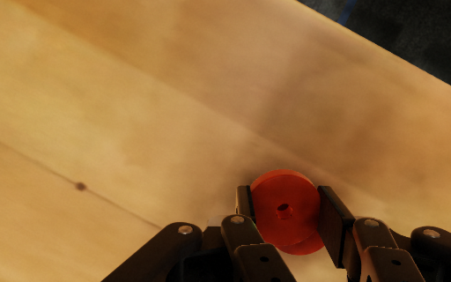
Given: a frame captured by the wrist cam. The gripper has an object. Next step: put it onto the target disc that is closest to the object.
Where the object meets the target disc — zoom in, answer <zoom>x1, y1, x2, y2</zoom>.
<zoom>180, 102, 360, 282</zoom>
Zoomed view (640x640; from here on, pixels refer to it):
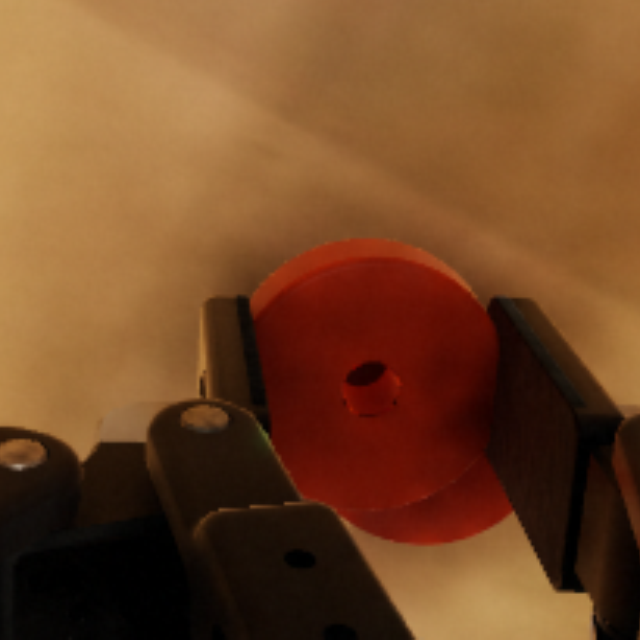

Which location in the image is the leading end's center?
x=359, y=360

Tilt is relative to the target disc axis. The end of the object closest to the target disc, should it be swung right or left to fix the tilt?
It should be swung right.

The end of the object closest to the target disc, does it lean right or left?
It leans left.

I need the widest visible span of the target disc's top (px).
255

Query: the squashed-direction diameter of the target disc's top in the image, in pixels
232

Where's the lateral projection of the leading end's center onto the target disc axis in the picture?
x=427, y=451

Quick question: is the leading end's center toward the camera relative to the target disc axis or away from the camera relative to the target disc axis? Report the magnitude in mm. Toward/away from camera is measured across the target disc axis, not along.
15.3 mm toward

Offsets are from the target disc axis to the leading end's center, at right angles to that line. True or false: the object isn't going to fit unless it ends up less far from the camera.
False

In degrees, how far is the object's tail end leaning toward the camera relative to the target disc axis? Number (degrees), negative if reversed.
-2

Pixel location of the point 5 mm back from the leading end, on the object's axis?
x=365, y=375

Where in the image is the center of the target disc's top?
x=422, y=434

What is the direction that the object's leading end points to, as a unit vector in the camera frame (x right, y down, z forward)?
[0.00, -0.24, 0.97]

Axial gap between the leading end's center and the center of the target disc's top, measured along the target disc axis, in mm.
5.4 mm

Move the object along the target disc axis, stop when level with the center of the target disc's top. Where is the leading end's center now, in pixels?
x=357, y=346

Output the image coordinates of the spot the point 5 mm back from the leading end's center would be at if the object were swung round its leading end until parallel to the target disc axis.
x=362, y=375
